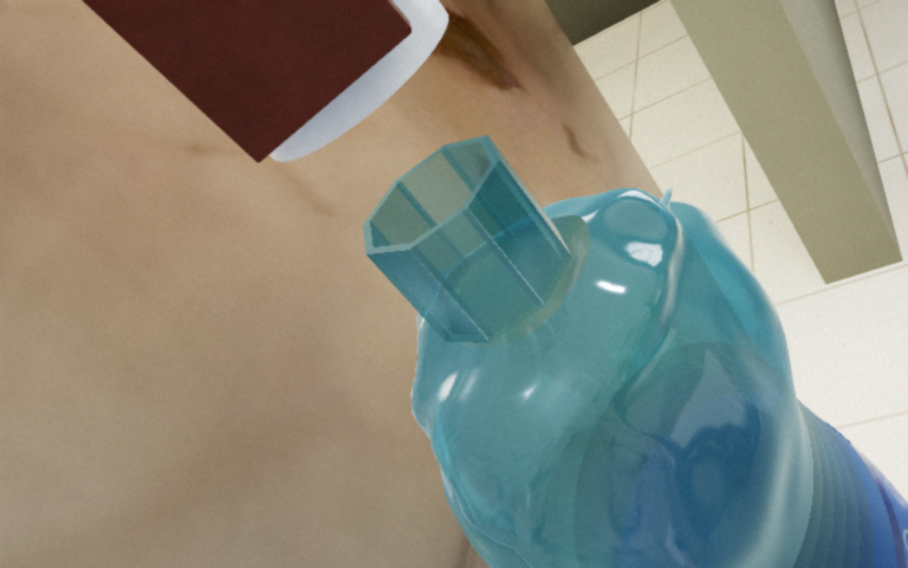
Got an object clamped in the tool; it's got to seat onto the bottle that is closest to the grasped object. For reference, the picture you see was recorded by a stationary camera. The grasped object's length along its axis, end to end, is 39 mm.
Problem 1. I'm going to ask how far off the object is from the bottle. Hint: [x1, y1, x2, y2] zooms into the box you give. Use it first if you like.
[190, 0, 650, 460]
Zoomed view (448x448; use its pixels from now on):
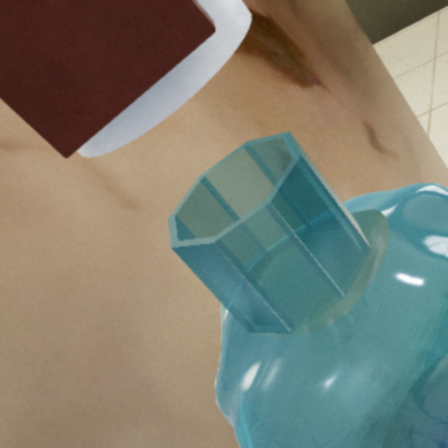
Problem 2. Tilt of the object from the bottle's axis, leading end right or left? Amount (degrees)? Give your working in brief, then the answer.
Leading end at [162, 80]
10 mm back along its center line: [115, 23]
If it were straight, that would be at [115, 23]
The difference has a component of 0.5 px left
At about 7.41 px/mm, that's 0.5 / 7.41 = 0.1 mm
Its top leans asin(0.1 / 10) = 1° that way, so its leading end points right
Answer: Right, 1°
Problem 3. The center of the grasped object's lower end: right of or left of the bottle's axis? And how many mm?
Right, 2.1 mm
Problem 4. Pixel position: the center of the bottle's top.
[231, 188]
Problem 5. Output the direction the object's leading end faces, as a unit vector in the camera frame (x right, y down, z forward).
[0.58, 0.66, 0.47]
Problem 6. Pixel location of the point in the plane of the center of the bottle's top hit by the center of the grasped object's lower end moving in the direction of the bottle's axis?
[242, 180]
